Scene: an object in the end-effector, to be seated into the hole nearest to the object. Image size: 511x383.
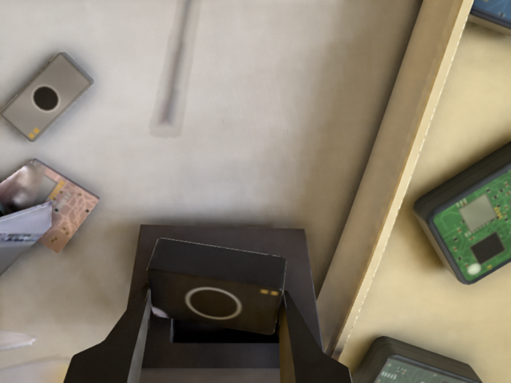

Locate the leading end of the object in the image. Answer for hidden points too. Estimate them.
[215, 310]
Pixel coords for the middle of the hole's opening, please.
[230, 325]
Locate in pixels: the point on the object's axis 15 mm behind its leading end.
[217, 281]
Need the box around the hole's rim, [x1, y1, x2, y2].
[169, 308, 291, 343]
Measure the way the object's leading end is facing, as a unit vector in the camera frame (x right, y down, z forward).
[-0.08, 0.70, 0.71]
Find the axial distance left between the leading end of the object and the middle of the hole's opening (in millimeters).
8
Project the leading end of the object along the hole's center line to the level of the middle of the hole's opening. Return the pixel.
[215, 323]
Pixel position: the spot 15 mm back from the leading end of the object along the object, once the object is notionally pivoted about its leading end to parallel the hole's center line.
[217, 280]
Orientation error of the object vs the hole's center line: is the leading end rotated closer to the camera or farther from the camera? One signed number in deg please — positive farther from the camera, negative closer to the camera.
1
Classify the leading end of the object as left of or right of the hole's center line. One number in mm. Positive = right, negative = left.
-5
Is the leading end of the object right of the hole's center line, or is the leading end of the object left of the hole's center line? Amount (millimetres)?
5 mm left
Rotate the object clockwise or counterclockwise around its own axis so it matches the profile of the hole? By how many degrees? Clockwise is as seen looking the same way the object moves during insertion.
10° counterclockwise
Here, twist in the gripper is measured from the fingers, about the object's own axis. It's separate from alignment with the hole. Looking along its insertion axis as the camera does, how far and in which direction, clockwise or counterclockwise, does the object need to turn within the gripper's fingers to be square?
It needs to turn 8° counterclockwise in the fingers.
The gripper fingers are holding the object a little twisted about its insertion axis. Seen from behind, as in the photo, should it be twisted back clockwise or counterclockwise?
Counterclockwise
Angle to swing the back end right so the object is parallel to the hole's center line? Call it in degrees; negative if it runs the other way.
0
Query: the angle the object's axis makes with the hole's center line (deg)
1
